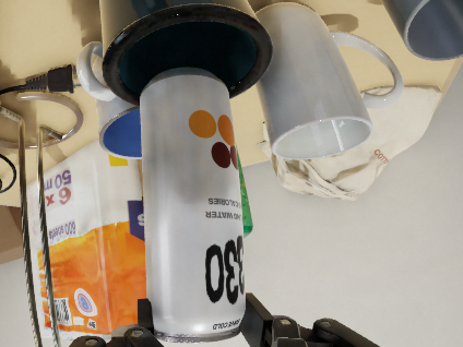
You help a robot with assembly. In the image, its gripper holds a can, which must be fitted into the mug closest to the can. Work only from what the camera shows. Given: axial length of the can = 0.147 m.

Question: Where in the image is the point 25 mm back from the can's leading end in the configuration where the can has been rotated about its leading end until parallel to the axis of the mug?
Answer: (190, 121)

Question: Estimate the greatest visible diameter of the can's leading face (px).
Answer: 74

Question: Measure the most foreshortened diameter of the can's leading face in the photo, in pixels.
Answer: 39

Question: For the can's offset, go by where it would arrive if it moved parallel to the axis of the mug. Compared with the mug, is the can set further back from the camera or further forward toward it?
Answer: Further back

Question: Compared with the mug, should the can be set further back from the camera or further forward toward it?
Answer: Further forward

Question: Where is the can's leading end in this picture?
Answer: (183, 87)

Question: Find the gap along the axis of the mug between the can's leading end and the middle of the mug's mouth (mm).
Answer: 6

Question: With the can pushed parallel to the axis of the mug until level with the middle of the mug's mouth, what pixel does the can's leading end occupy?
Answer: (181, 80)

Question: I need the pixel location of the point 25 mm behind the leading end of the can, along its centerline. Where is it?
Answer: (187, 121)

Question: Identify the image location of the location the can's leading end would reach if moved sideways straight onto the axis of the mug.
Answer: (191, 76)

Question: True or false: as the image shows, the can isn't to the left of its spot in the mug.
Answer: False

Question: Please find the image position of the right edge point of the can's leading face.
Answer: (220, 83)

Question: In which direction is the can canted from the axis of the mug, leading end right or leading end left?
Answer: right

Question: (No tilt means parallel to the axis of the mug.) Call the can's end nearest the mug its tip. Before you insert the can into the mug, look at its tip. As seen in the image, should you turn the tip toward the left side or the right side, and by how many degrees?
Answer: The left side, 5 degrees

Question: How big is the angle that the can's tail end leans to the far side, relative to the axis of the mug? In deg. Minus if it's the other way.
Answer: 1

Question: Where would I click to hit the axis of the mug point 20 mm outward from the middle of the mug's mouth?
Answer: (196, 95)

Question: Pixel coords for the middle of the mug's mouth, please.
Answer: (189, 69)
